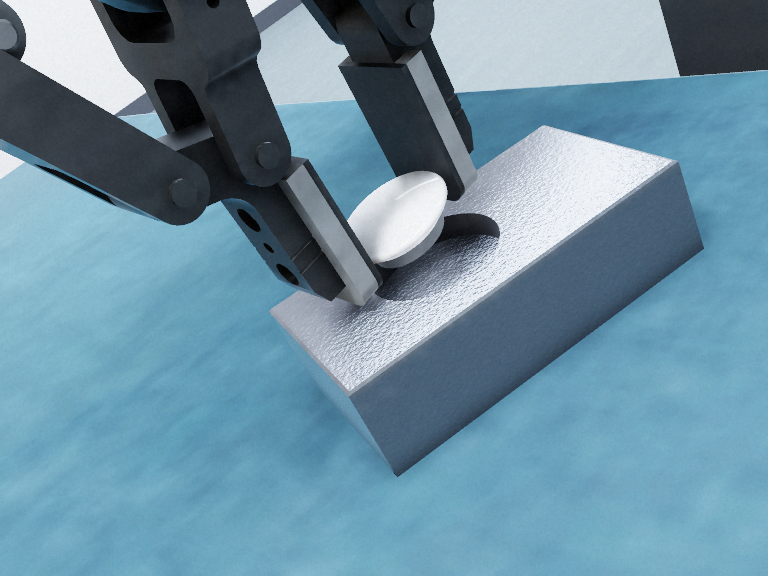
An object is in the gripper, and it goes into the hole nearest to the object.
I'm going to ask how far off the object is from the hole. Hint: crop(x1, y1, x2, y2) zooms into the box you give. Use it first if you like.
crop(350, 90, 610, 350)
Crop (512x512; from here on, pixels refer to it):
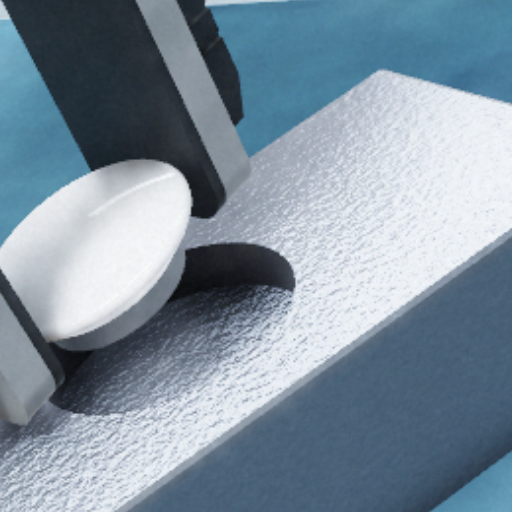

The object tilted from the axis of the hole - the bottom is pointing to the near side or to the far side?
Far side

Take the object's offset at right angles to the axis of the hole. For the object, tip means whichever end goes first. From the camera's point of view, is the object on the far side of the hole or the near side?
The far side

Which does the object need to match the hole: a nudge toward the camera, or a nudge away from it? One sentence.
It needs a nudge toward the camera.

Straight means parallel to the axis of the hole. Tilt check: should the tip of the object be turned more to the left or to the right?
left
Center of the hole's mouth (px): (163, 324)
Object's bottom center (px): (115, 290)
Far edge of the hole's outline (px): (134, 268)
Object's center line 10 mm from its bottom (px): (70, 232)
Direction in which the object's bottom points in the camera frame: [0.54, 0.64, 0.55]
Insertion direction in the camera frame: [0.41, 0.77, 0.49]
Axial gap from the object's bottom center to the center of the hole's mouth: 4.8 mm
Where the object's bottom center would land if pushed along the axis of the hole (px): (131, 322)
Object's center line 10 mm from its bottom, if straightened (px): (81, 221)
